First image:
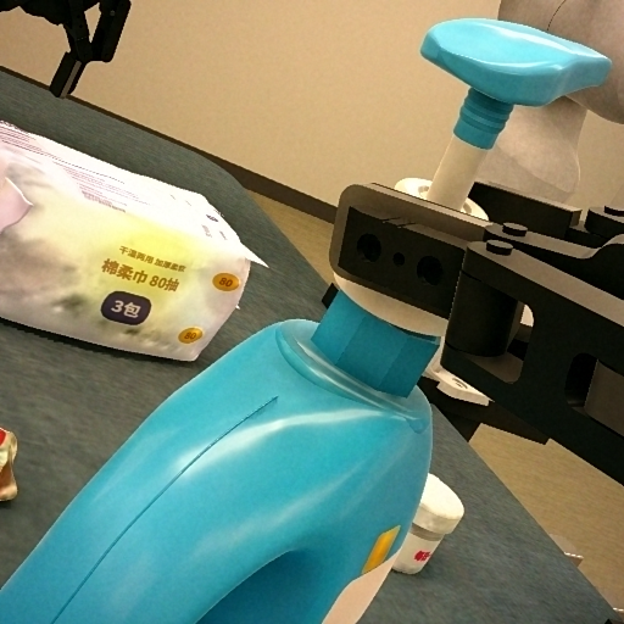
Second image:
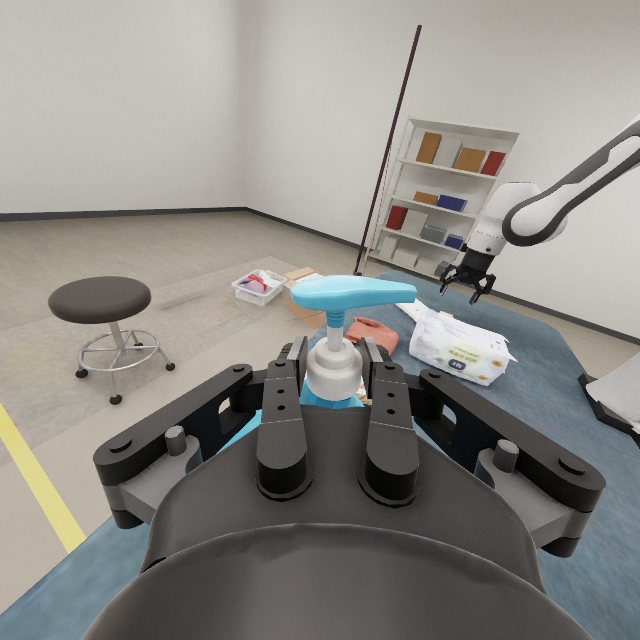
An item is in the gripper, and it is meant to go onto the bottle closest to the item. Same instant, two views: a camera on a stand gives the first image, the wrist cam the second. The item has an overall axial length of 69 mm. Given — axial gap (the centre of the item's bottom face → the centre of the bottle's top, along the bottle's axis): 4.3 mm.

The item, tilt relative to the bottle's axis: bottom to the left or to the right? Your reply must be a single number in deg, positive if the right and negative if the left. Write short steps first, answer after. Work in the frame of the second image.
Bottom at (333, 379)
50 mm back along its center line: (335, 313)
If it were straight, that would be at (353, 316)
The difference has a component of 18.1 px to the left
At about 1.82 px/mm, that's 18.1 / 1.82 = 9.9 mm
Its back end leans asin(9.9 / 50) = 11° that way, so its bottom points to the right
Answer: 11
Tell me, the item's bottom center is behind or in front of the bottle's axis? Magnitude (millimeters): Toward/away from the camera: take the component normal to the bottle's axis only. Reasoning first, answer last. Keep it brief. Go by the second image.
The second image: bottom at (333, 379), bottle at (332, 384)
The first image: bottom at (400, 295), bottle at (392, 310)
Let g be the gap along the axis, d the offset away from the second image's camera, and s the offset to the right in the second image
s ≈ -0.4 mm
In the second image it looks 3.1 mm out along the axis: 0.7 g + 0.72 d = 3.1
In the first image it looks 4.2 mm out along the axis: 0.97 g + 0.14 d + 0.19 s = 4.2
Solving: g = 4.4 mm, d = 0.0 mm
Answer: 0.0 mm
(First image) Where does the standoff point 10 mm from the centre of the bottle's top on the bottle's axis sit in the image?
(413, 277)
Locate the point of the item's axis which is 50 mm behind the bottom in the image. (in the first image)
(485, 112)
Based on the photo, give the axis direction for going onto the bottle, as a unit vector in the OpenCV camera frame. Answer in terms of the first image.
[-0.49, 0.83, 0.27]
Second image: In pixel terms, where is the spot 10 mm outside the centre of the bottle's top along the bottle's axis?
(336, 373)
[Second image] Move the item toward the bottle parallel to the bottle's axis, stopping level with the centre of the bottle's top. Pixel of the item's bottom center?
(332, 383)
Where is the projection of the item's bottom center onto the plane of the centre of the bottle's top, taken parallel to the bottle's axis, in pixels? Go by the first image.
(391, 310)
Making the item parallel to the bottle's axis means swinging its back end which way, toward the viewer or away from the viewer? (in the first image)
away
